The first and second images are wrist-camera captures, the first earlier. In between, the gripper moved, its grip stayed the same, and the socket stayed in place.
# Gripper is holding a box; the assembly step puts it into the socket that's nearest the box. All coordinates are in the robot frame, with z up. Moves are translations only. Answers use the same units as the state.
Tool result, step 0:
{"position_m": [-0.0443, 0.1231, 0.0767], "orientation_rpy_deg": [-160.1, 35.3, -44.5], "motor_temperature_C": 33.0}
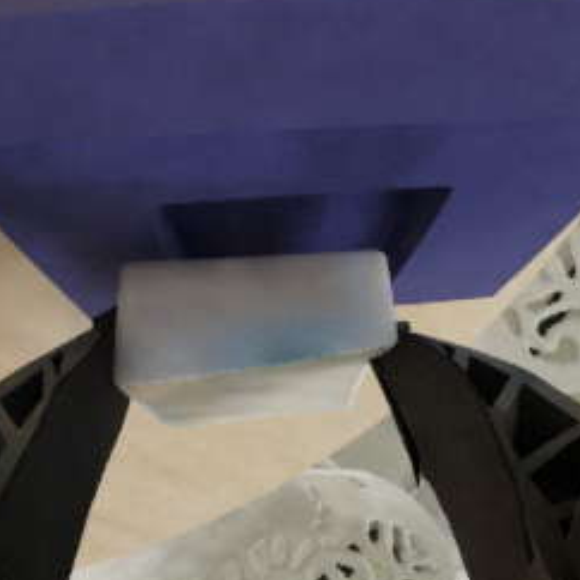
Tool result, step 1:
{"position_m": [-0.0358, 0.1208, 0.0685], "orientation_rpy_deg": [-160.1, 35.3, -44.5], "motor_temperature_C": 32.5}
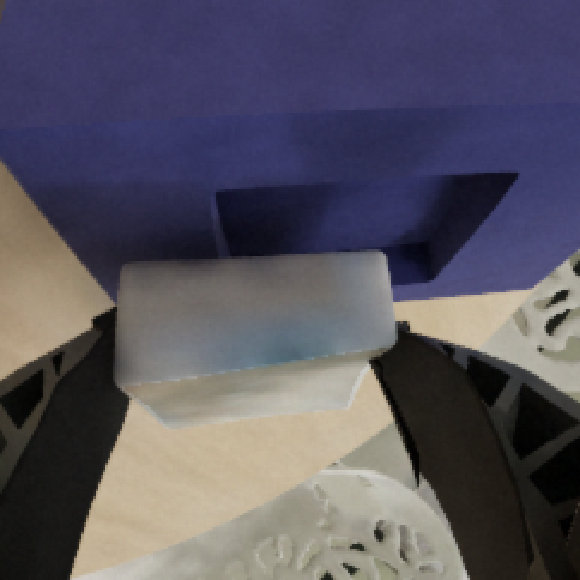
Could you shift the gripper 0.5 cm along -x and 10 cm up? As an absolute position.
[-0.0408, 0.1208, 0.1685]
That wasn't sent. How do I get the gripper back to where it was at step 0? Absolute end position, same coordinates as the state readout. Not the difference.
[-0.0443, 0.1231, 0.0767]
